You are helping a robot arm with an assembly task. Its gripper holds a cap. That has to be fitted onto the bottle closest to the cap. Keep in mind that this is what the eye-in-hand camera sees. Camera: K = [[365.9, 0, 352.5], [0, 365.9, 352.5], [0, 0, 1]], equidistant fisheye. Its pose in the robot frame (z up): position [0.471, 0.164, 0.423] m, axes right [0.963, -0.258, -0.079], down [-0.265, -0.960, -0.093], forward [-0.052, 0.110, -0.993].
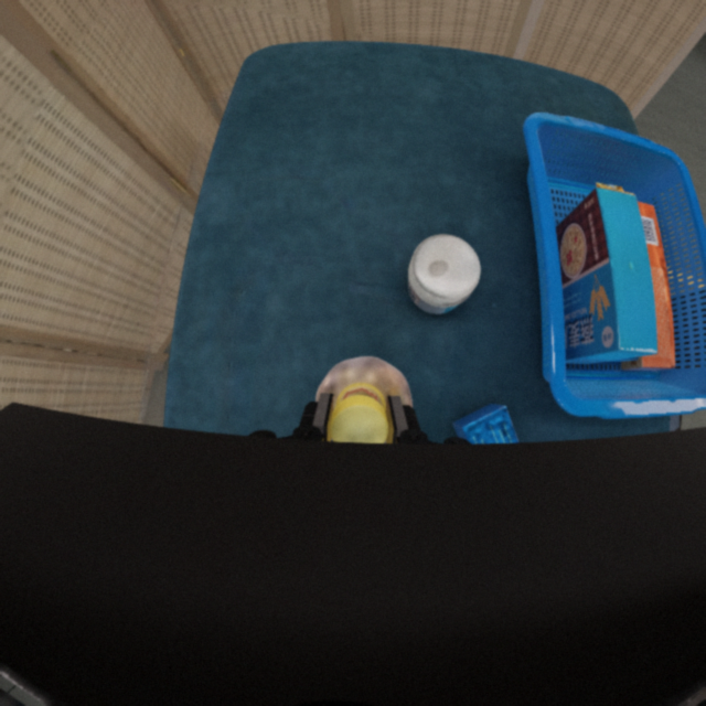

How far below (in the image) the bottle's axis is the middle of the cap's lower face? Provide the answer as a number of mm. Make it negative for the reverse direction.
4.9

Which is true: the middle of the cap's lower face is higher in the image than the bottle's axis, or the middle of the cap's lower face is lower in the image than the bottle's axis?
Lower

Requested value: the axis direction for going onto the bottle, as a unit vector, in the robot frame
[0.00, 0.00, -1.00]

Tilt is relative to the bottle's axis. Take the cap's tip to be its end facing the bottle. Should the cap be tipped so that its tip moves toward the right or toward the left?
Its tip should move toward the right.

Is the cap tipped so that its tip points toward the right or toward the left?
Its tip points toward the left.

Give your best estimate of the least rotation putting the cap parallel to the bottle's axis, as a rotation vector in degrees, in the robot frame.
[-21, 1, 0]
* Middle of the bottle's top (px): (359, 409)
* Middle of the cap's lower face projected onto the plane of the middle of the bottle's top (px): (360, 417)

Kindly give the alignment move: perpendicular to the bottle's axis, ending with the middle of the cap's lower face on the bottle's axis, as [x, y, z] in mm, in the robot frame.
[0.9, 4.8, 0.0]

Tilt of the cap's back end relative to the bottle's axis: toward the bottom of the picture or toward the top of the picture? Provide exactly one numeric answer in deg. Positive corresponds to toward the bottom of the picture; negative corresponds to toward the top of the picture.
21

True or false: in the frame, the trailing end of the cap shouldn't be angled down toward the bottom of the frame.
True
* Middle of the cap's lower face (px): (358, 419)
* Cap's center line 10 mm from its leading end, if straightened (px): (357, 421)
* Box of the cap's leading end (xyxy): [331, 394, 386, 443]

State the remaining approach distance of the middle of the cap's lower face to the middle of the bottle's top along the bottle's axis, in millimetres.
Hard to tell when looking along the axis: roughly 0 to 22 mm. A side view would help.
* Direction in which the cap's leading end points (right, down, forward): [0.00, -0.26, 0.96]

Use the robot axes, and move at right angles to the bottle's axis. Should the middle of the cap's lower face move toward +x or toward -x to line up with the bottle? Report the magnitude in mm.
+x, 0.9 mm
